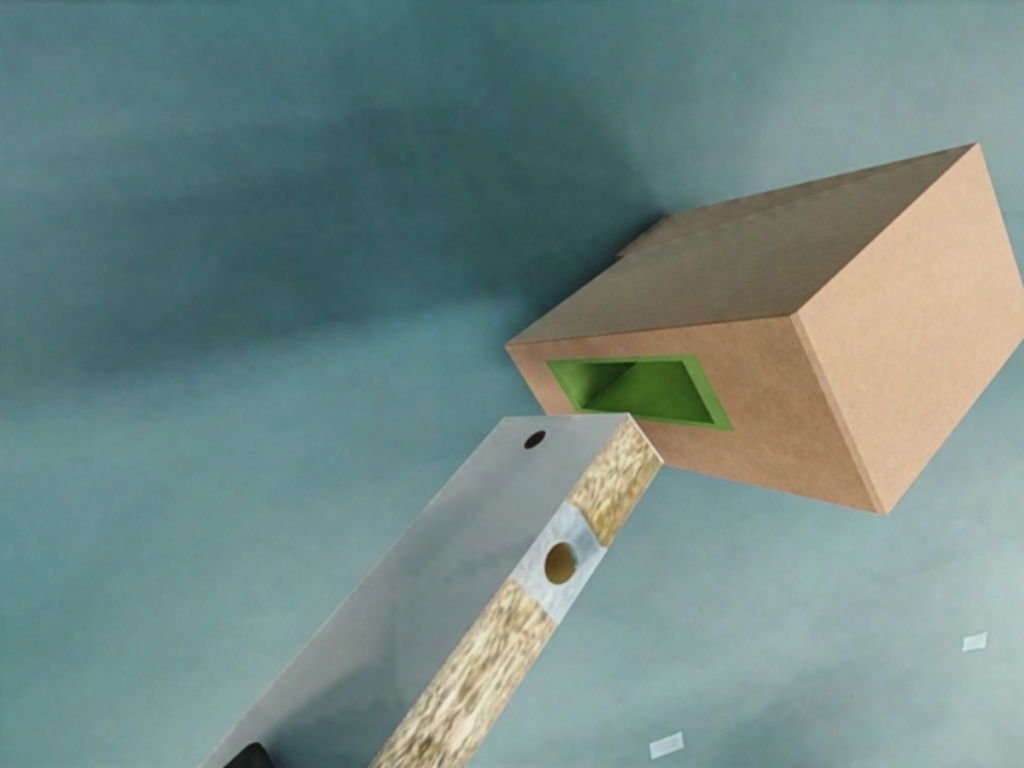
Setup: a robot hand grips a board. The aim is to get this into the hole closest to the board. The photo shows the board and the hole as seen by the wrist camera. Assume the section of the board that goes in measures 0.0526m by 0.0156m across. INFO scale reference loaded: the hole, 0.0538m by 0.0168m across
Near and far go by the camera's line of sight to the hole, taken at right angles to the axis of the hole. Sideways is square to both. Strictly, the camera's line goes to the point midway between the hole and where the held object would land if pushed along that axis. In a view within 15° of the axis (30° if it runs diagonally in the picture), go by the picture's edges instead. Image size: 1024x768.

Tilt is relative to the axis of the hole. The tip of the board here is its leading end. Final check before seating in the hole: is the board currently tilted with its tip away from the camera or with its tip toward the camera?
It is tilted with its tip 5° away from the camera.
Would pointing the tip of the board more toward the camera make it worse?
No
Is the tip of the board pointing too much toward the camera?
No
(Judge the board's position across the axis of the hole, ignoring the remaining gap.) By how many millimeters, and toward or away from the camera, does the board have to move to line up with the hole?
9.2 mm toward the camera.
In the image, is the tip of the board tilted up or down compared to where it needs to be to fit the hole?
up
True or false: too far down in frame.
True
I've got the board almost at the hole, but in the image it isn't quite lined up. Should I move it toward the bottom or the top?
top
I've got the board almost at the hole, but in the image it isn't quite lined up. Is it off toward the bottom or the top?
bottom
